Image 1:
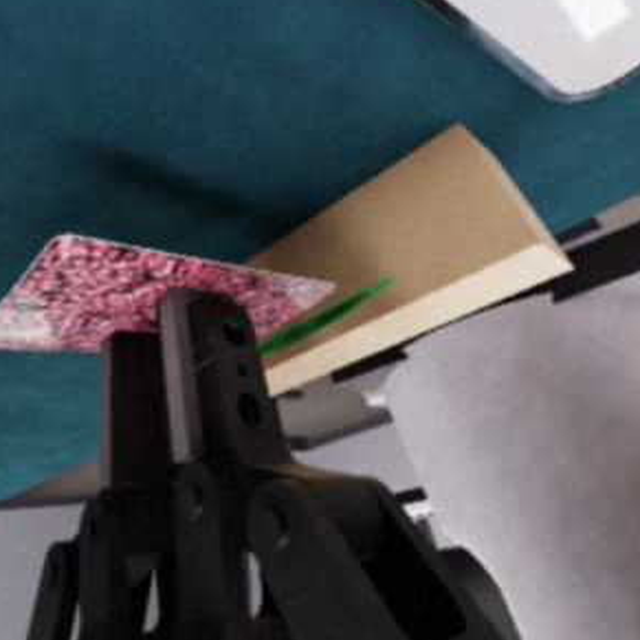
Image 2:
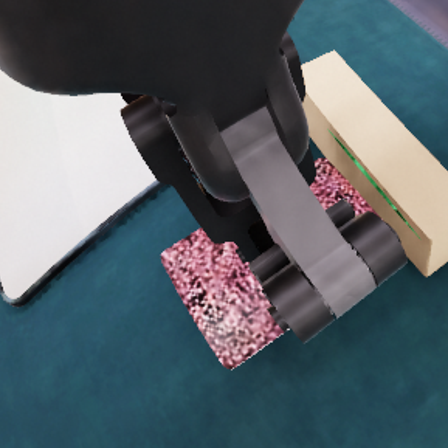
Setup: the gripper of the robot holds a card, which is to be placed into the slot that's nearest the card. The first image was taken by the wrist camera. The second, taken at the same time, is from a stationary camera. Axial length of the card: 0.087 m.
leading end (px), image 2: [361, 197]
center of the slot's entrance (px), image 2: [369, 178]
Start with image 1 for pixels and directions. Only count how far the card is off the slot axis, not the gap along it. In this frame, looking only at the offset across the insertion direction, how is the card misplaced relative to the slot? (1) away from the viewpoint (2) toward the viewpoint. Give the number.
1
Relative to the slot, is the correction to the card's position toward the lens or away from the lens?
Toward the lens
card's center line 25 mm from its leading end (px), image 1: [215, 321]
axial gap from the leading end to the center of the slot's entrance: 0.8 cm
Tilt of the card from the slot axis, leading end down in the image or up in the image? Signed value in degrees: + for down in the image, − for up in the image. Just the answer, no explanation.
-6
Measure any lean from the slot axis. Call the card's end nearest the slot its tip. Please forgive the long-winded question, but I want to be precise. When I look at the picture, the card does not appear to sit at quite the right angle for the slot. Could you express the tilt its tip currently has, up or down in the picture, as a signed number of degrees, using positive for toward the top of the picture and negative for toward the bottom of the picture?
+6°
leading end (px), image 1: [273, 326]
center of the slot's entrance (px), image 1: [300, 331]
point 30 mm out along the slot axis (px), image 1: [235, 316]
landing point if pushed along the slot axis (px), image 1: [288, 330]
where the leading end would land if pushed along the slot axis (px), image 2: [375, 187]
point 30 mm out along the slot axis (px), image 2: [311, 213]
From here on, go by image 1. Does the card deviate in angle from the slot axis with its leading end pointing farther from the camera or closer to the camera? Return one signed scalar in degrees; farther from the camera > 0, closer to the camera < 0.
0
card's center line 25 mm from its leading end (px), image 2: [314, 227]
